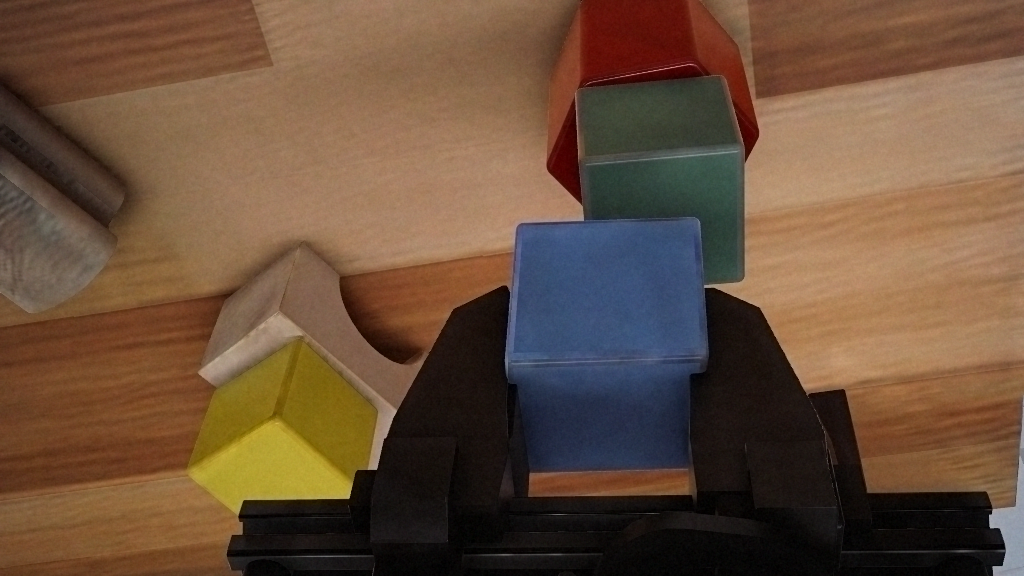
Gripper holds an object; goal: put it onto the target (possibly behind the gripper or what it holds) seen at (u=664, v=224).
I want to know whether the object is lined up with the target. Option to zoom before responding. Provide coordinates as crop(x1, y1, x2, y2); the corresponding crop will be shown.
crop(340, 0, 840, 500)
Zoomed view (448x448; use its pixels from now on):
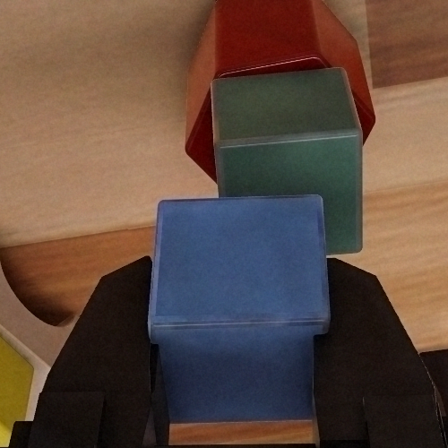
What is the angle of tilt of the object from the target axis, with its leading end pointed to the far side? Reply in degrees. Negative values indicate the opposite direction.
-11.6
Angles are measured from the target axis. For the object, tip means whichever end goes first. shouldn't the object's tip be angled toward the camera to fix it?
no
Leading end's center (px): (238,250)
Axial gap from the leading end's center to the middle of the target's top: 19.7 mm
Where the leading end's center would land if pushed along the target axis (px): (234,193)
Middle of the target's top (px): (290,201)
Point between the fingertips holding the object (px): (238,305)
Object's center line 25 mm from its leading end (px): (246,357)
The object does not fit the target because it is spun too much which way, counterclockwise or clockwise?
clockwise
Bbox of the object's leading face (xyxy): [156, 190, 322, 303]
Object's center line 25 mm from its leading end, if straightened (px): (244,336)
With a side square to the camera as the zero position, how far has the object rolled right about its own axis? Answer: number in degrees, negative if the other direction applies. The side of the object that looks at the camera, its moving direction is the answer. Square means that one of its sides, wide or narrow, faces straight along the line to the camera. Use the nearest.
+3.9
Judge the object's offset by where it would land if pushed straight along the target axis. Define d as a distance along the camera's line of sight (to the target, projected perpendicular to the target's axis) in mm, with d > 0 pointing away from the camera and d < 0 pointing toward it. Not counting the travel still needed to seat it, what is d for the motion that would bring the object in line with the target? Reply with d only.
3.3
